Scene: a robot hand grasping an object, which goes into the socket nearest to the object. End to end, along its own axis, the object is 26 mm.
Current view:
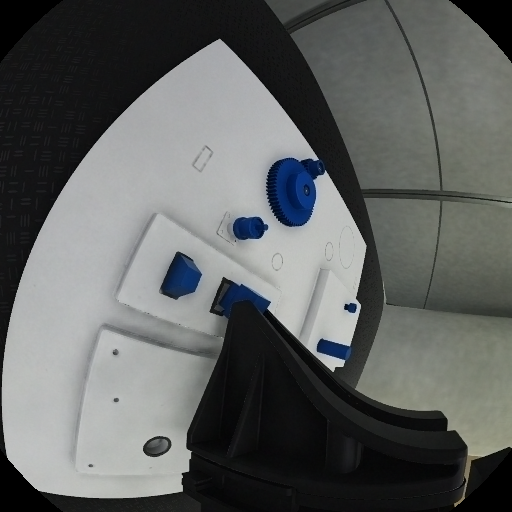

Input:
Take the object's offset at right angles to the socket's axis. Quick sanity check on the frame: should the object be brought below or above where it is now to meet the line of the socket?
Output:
Below
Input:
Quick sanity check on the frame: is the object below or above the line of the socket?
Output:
Above
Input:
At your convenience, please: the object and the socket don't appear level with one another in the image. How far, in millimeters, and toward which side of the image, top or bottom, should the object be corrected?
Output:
Toward the bottom, 3.1 mm
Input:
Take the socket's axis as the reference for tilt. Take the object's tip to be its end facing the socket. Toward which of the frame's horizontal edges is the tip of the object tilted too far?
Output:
Toward the top edge
